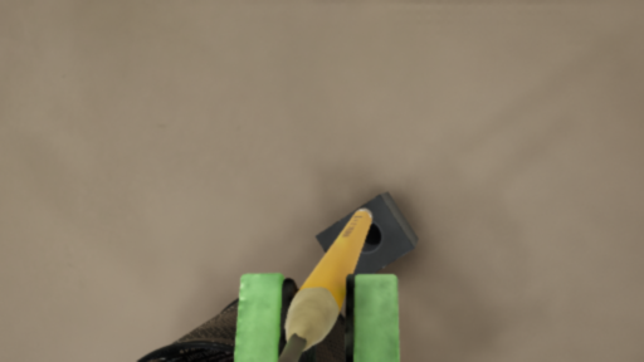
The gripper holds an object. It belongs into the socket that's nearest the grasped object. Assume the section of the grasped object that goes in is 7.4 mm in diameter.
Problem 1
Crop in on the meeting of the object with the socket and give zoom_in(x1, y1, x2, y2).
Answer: zoom_in(310, 160, 440, 290)
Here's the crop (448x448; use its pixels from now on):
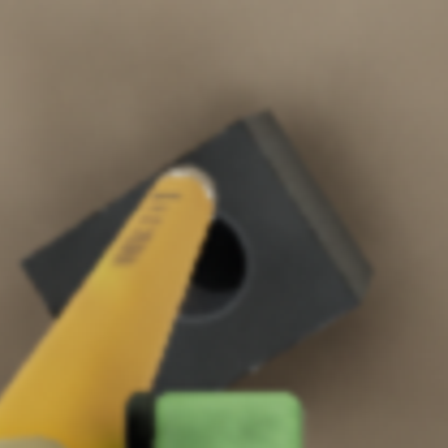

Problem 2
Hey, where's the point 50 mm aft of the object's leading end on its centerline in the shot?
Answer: (161, 242)

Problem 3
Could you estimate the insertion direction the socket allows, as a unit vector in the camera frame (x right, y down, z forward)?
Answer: [0.20, -0.02, 0.98]

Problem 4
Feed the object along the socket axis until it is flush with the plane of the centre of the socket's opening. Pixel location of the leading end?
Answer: (192, 191)

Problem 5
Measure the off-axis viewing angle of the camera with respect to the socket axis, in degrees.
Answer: 10 degrees

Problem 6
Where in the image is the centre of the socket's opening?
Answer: (193, 263)

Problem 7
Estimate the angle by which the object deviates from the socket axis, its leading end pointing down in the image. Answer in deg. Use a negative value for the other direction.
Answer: -1

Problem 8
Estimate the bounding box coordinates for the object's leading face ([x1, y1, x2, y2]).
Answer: [157, 166, 214, 222]

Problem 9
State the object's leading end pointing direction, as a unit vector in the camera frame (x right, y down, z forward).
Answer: [0.11, -0.03, 0.99]

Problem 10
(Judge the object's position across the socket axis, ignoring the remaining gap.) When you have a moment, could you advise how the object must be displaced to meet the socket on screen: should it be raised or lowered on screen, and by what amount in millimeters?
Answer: Lowered, 8.7 mm

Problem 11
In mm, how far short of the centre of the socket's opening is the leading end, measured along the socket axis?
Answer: Unclear when looking along the axis: roughly 1 to 28 mm. A look from the side would settle it.

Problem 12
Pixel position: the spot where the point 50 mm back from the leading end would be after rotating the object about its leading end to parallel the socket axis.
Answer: (115, 233)

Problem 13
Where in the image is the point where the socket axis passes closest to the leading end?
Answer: (186, 269)

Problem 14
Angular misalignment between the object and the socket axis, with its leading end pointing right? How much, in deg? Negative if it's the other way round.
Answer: -5

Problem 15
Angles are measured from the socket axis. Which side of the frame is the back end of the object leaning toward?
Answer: Right

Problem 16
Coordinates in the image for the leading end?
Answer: (186, 194)
